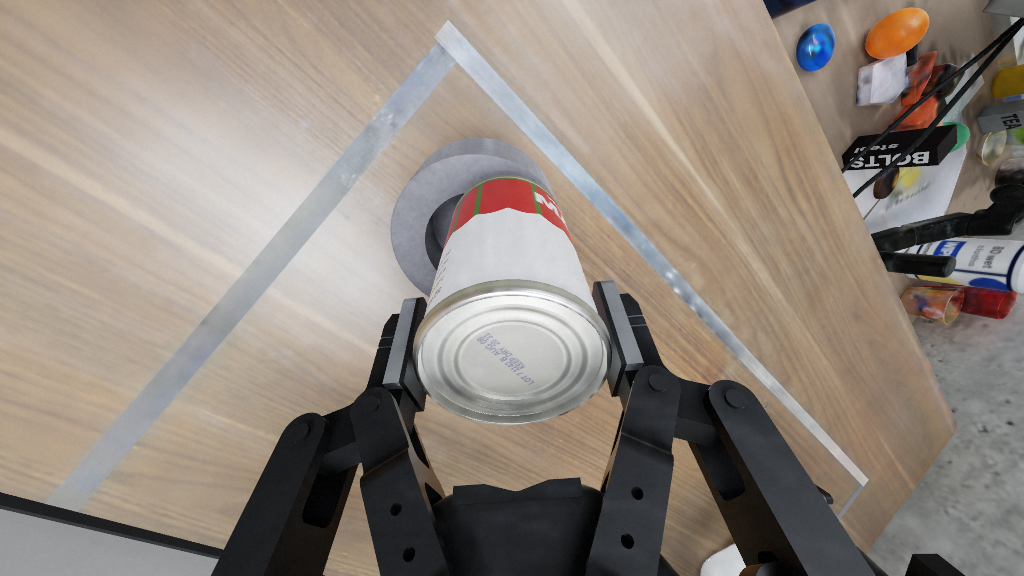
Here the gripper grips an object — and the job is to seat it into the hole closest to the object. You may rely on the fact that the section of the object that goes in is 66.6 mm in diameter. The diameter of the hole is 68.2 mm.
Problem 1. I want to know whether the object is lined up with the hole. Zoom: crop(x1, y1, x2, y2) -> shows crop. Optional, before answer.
crop(400, 50, 730, 380)
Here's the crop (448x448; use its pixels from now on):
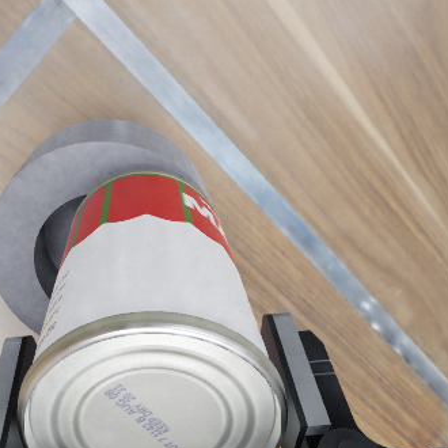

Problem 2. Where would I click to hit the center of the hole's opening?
(107,265)

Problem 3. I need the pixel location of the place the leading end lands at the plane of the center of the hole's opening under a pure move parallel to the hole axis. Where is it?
(146,238)

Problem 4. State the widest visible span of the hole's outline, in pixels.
147 px

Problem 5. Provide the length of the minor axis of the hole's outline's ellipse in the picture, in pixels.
131 px

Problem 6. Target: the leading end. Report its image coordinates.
(146,247)

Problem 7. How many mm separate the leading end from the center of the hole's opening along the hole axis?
9.7 mm

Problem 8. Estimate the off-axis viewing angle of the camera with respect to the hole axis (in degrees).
27.4°

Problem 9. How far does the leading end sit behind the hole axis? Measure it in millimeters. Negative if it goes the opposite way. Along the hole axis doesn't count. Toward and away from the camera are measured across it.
-14.3

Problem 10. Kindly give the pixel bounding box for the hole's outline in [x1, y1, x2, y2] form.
[34, 193, 180, 325]

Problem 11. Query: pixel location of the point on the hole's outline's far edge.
(107,325)

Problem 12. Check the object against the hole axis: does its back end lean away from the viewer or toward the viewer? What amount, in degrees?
away, 1.7°

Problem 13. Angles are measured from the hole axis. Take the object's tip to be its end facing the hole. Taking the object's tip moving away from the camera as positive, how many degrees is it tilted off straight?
-1.7°

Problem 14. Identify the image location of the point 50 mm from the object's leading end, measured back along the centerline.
(149,314)
